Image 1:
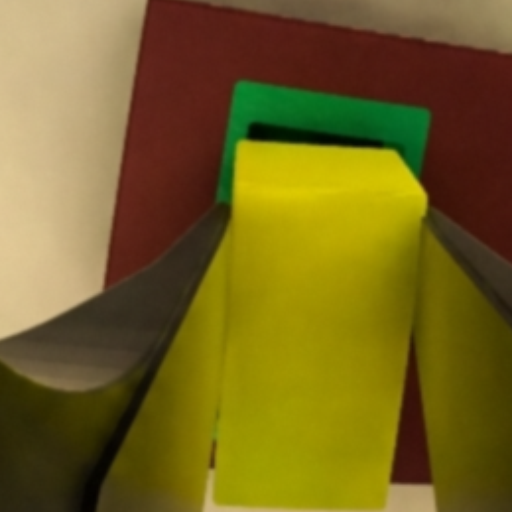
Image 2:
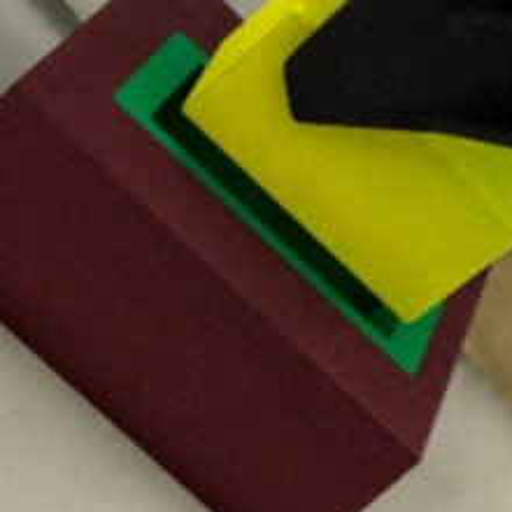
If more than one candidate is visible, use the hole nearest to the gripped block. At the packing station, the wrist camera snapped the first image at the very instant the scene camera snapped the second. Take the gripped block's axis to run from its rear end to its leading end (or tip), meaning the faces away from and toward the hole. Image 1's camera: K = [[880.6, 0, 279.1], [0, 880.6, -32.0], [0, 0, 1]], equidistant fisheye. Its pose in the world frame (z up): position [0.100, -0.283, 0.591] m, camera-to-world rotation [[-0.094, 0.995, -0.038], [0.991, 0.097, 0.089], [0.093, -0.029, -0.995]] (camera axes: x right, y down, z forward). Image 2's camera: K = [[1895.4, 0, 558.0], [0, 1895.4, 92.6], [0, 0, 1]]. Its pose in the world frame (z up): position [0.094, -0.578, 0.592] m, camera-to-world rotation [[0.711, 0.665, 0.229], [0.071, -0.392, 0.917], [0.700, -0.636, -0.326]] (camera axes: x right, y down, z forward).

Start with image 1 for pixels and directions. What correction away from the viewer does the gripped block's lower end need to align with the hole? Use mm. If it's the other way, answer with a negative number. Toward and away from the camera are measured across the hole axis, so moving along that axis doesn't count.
-0.4
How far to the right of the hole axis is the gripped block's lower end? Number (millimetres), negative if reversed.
-0.4
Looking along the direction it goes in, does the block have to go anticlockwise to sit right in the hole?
No
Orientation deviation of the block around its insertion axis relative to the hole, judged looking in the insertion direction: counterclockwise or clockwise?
counterclockwise
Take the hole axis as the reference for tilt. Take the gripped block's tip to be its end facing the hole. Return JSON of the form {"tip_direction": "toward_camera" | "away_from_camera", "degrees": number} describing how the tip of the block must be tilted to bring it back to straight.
{"tip_direction": "away_from_camera", "degrees": 2}
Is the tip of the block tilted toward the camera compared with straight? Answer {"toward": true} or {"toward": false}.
{"toward": true}
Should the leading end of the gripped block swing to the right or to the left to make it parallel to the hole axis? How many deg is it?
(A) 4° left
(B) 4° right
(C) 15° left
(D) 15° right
A
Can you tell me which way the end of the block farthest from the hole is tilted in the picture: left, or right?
Left
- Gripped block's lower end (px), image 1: (304, 292)
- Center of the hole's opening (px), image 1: (302, 281)
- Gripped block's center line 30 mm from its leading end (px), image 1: (315, 362)
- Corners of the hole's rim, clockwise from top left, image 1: (249, 121), (406, 144), (350, 422), (201, 407)
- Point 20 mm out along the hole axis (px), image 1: (315, 317)
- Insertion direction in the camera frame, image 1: [-0.09, 0.03, 1.00]
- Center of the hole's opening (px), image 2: (292, 198)
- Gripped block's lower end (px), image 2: (312, 183)
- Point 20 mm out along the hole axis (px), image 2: (362, 132)
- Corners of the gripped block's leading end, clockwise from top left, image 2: (220, 42), (431, 246), (406, 327), (177, 111)
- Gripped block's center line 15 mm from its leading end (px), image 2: (367, 138)
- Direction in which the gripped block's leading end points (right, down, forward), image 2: [-0.73, 0.57, 0.36]
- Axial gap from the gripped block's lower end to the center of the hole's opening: 5.3 mm
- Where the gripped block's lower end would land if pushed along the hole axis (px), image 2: (293, 200)
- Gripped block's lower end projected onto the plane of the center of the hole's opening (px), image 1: (301, 284)
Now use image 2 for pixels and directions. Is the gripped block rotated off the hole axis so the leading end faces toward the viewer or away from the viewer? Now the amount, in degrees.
Away, 3°
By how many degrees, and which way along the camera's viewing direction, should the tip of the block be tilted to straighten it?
3° toward the camera
